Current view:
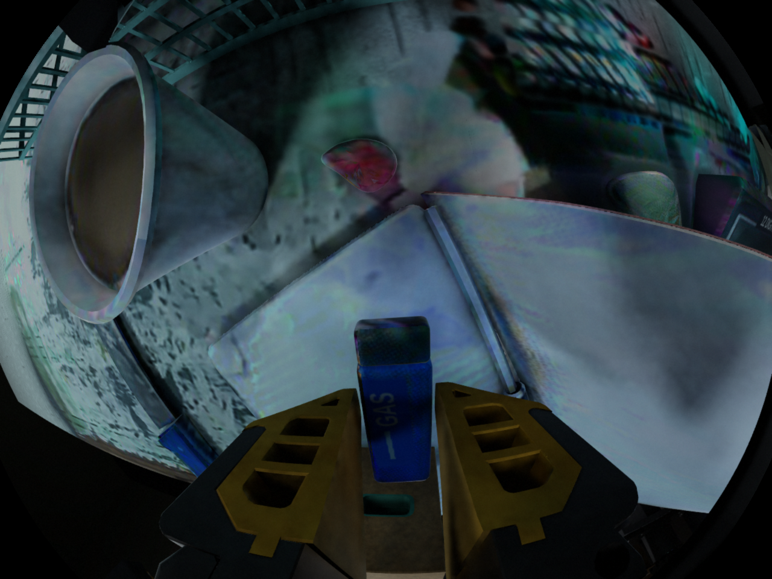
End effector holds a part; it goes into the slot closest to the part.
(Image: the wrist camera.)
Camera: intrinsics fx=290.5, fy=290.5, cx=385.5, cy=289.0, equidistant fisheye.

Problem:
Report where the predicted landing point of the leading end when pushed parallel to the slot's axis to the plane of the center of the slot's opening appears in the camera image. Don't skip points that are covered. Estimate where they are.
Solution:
(402, 507)
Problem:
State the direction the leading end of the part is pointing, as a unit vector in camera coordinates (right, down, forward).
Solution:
[0.07, 0.95, 0.29]
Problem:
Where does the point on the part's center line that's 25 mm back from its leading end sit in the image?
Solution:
(399, 432)
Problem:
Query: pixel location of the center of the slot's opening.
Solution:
(385, 505)
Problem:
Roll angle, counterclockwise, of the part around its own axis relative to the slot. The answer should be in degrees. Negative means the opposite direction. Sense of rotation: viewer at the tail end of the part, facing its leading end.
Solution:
2
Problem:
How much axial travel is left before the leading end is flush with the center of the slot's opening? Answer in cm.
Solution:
2.77 cm
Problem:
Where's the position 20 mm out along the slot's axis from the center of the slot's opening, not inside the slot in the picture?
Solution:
(382, 482)
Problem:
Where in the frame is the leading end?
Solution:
(401, 474)
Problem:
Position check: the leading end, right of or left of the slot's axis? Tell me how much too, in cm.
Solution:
0.78 cm right
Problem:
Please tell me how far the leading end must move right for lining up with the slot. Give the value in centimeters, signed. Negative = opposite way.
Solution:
-0.78
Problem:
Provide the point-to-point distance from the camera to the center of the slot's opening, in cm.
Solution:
14.6 cm
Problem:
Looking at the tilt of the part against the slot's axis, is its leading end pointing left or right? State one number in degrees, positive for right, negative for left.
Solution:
1
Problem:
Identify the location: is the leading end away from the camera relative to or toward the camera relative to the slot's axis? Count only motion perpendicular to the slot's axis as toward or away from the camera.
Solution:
toward
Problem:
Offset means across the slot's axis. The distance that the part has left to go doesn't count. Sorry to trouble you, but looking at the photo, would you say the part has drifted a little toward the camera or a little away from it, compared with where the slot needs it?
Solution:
toward
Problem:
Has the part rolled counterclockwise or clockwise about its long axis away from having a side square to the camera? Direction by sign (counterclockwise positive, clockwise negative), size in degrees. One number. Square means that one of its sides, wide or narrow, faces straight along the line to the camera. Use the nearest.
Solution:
-1
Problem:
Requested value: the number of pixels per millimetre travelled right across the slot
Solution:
2.2
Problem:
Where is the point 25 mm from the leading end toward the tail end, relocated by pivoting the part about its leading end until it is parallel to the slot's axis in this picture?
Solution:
(400, 433)
